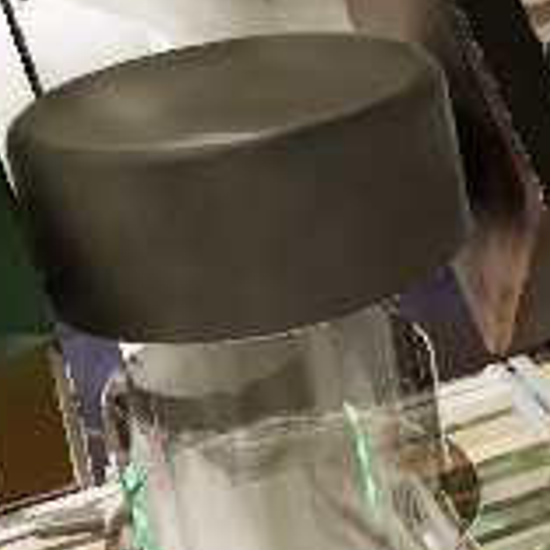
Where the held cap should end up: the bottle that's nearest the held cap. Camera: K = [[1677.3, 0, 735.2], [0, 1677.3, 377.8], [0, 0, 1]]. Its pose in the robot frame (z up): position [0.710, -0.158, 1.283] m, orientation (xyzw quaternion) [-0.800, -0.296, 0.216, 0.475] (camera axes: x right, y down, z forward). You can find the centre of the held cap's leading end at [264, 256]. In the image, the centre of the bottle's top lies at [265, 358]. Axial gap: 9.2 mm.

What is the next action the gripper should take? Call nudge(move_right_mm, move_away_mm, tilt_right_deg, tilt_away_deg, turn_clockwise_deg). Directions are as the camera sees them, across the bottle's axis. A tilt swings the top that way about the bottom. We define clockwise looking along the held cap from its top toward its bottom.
nudge(-1.5, 2.8, 1, 0, 0)

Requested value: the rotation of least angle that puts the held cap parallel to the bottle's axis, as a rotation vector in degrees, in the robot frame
[0, 1, 0]

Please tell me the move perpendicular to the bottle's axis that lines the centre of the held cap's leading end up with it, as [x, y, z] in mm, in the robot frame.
[-3.1, 0.0, 0.0]

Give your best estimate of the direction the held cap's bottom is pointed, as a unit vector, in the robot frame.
[0.01, 0.01, -1.00]

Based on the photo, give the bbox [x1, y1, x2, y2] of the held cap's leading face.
[45, 182, 472, 348]

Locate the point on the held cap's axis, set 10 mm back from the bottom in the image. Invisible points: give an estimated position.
[234, 124]

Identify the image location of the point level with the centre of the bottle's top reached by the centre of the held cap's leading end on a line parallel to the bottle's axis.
[287, 369]
